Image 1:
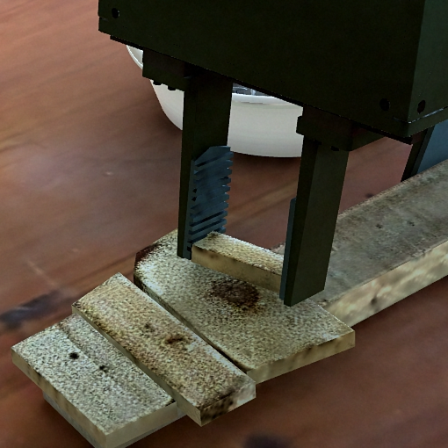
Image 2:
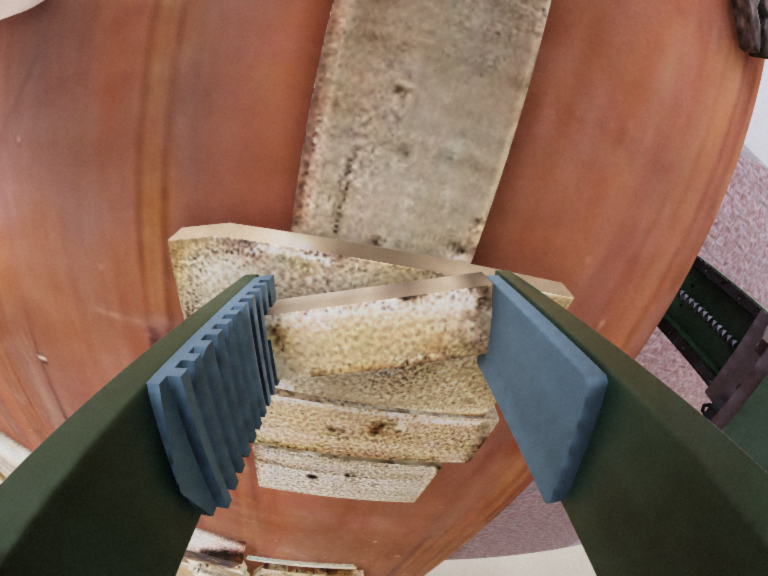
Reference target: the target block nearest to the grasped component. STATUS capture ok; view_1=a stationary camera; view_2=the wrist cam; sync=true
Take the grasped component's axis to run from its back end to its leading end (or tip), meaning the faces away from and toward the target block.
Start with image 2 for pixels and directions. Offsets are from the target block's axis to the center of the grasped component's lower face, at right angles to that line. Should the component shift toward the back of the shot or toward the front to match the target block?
Toward the back

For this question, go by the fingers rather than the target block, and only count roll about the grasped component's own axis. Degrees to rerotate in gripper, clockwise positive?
+7°

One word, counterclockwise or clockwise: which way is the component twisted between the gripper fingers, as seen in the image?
counterclockwise

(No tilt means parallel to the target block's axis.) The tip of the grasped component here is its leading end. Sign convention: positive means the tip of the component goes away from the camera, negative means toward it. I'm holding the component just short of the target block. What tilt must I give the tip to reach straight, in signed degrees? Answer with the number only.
-10

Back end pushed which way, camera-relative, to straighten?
Away from the camera.

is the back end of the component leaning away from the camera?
no

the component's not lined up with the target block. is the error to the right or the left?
to the right
